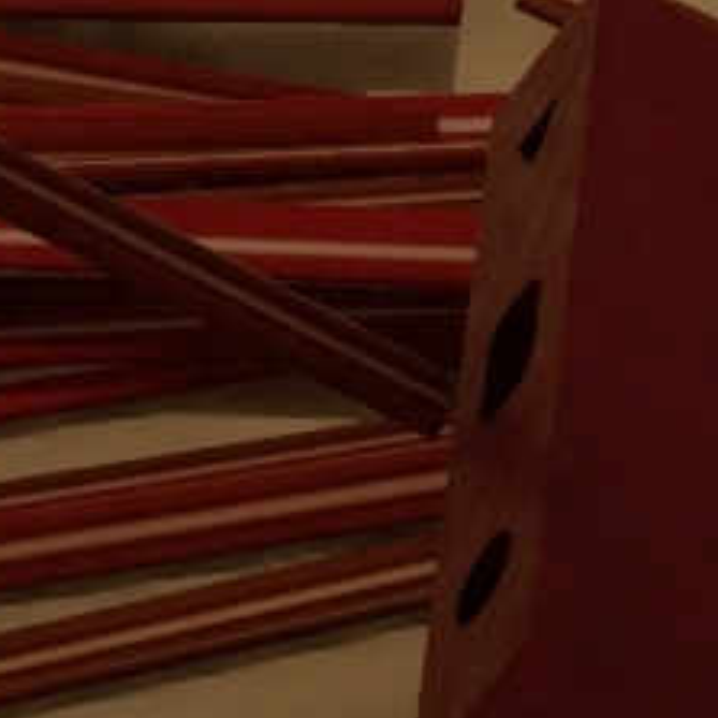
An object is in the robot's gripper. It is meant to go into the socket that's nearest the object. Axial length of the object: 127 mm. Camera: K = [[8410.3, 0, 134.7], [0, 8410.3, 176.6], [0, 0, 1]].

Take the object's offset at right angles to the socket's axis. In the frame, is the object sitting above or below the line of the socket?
Below

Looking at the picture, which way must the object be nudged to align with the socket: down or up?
Up

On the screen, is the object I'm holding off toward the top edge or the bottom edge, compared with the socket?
bottom

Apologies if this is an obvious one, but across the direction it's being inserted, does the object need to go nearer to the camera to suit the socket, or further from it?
nearer

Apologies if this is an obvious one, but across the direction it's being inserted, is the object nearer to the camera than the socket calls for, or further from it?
further
